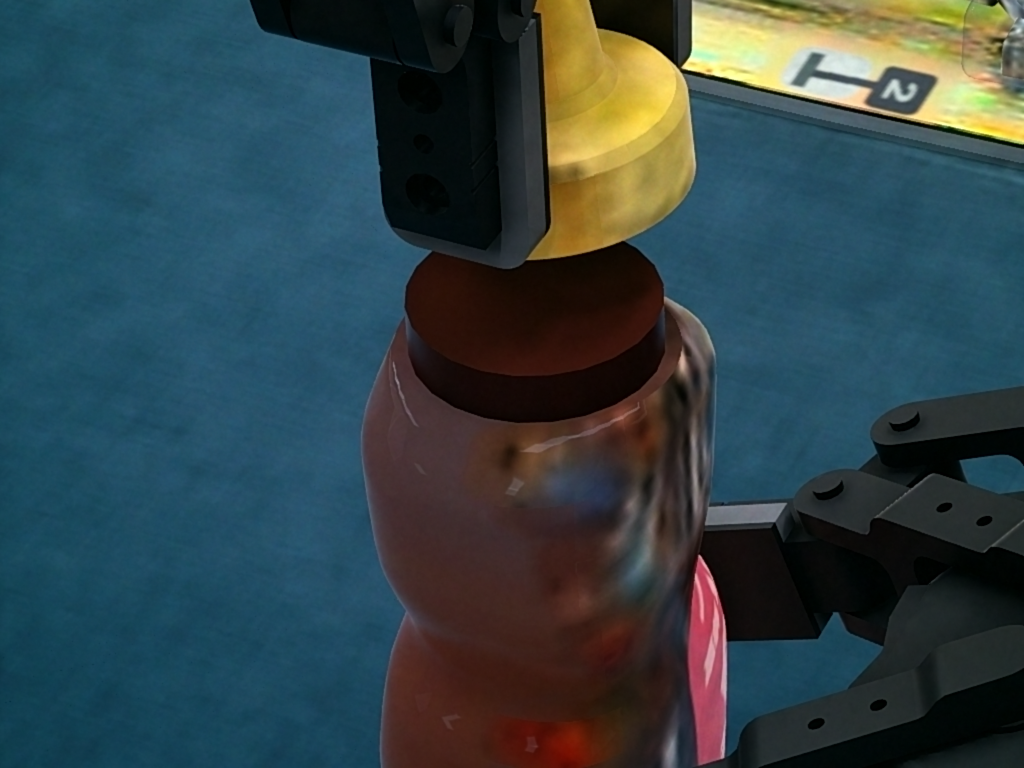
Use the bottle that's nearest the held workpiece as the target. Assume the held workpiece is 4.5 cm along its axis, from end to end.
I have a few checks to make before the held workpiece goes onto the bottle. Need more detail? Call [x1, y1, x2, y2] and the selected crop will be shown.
[330, 0, 850, 520]
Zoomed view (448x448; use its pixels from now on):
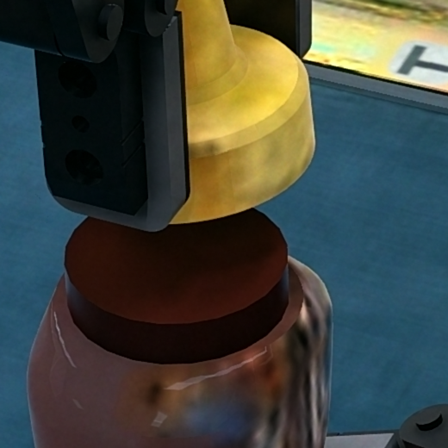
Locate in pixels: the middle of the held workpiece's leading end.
[187, 156]
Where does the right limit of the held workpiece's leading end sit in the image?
[315, 146]
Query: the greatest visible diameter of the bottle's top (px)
223
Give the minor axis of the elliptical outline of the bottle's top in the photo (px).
134
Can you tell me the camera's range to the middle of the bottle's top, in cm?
47.1 cm
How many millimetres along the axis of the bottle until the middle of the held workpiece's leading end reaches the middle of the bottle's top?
11.0 mm
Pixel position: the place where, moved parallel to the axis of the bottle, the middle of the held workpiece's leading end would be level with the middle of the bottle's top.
[189, 211]
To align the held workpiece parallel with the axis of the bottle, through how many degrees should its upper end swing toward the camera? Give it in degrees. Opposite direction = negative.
3
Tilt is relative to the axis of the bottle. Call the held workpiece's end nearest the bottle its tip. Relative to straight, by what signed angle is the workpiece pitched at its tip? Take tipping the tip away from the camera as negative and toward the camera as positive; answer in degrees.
+3°
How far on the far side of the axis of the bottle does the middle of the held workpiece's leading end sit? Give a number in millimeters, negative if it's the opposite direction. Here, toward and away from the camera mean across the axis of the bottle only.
11.7
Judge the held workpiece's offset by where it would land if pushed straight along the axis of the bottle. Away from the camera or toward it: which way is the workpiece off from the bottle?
away
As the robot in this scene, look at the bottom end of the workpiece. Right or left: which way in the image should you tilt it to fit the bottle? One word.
left
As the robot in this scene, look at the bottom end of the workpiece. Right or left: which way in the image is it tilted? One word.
right
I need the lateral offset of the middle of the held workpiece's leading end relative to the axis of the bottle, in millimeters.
12.0
